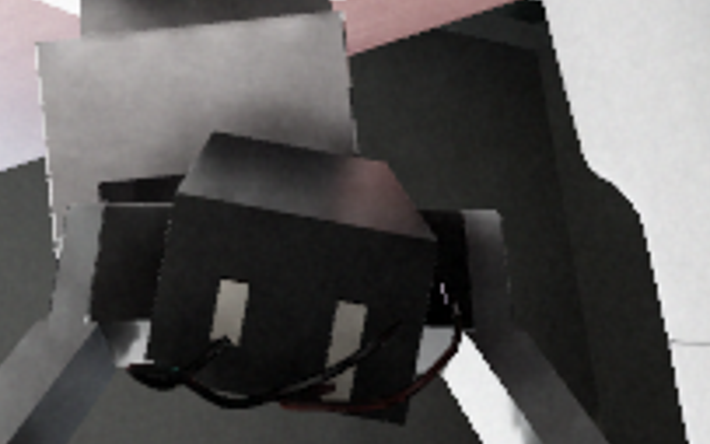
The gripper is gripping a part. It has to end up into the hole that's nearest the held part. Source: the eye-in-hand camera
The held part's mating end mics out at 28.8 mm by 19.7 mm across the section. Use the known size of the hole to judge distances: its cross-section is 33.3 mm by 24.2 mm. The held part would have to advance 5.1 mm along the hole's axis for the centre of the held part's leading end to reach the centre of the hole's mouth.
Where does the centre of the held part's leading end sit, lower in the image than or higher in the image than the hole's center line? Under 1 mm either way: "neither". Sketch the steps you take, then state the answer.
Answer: Leading end at (288, 203), hole at (203, 244)
Gap along the axis ≈ 5.1 mm
Pushed straight in, it lands at (288, 198)
Its miss has a component of 46.0 px up in the image
Scale that way ≈ 5.96 px/mm
Offset = 46.0 / 5.96 = 7.7 mm
=> higher
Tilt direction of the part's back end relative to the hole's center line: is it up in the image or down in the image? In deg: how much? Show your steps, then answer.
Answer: Leading end at (288, 203)
50 mm back along its center line: (290, 291)
If it were straight, that would be at (290, 283)
The difference has a component of 8.4 px down in the image
At about 8.95 px/mm, that's 8.4 / 8.95 = 0.9 mm
Its back end leans asin(0.9 / 50) = 1° that way, so its leading end points up in the image
=> down, 1°
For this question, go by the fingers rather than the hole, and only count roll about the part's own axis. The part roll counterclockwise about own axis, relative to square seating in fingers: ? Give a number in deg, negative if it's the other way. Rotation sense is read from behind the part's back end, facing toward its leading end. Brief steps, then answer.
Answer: Across its leading end, its midline runs from (201, 187) to (376, 220)
Square in the fingers, that would run from (200, 201) to (377, 205)
So it's rolled about 9° clockwise
=> -9
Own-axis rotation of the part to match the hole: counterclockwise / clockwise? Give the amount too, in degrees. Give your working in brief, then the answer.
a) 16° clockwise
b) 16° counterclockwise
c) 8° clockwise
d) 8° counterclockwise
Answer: Across its leading end, its midline runs from (201, 187) to (376, 220)
Matched to the hole, that would run from (200, 212) to (377, 194)
So it's rolled about 16° clockwise
=> b
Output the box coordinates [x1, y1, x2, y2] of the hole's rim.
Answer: [97, 162, 310, 326]
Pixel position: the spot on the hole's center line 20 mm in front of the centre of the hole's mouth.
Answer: (192, 274)
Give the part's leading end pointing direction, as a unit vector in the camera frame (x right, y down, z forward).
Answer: [0.01, -0.02, 1.00]
